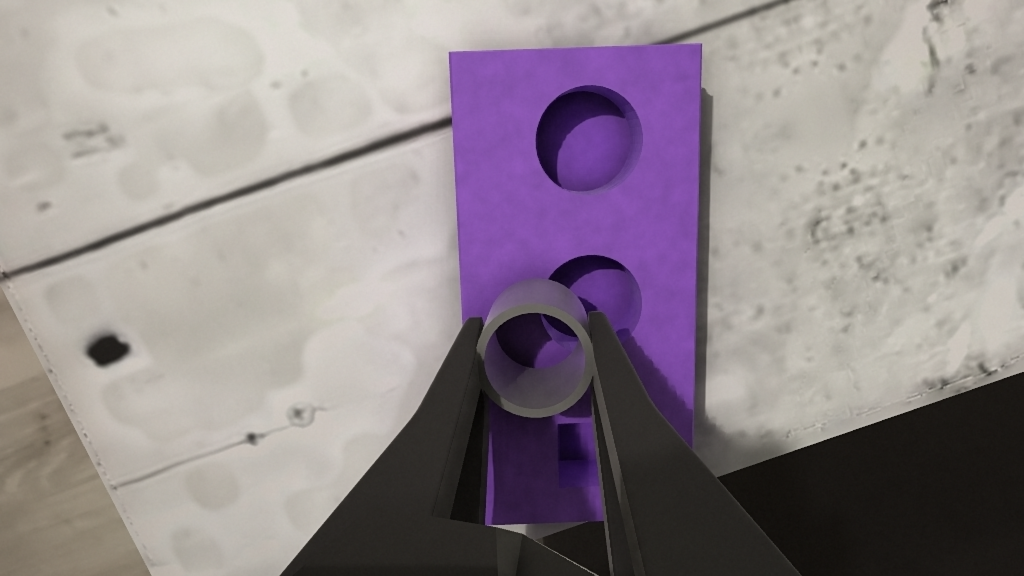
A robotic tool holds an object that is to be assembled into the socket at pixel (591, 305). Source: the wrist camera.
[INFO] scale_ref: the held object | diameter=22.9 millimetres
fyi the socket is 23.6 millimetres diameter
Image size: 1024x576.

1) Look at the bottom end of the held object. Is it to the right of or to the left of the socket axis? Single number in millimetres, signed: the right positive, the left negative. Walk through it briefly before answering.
Leading end at [537, 327], socket at [591, 305]
Gap along the axis ≈ 3.2 mm
Pushed straight in, it lands at [536, 324]
Its miss has a component of 53.9 px to the left
Scale that way ≈ 4.31 px/mm
Offset = 53.9 / 4.31 = 12.5 mm
Answer: -12.5

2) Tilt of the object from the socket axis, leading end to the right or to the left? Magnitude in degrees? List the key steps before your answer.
Leading end at [537, 327]
20 mm back along its center line: [535, 355]
If it were straight, that would be at [543, 354]
The difference has a component of 8.0 px to the left
At about 5.05 px/mm, that's 8.0 / 5.05 = 1.6 mm
Its rear end leans asin(1.6 / 20) = 5° that way, so its leading end points to the right
Answer: 5 degrees right

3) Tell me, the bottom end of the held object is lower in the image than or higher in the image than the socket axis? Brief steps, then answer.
Leading end at [537, 327], socket at [591, 305]
Gap along the axis ≈ 3.2 mm
Pushed straight in, it lands at [536, 324]
Its miss has a component of 18.5 px toward the bottom of the picture
Scale that way ≈ 4.2 px/mm
Offset = 18.5 / 4.2 = 4.4 mm
Answer: lower
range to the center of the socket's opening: 15.5 cm
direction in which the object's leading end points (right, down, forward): [0.06, -0.21, 0.98]
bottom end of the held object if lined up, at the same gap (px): [592, 308]
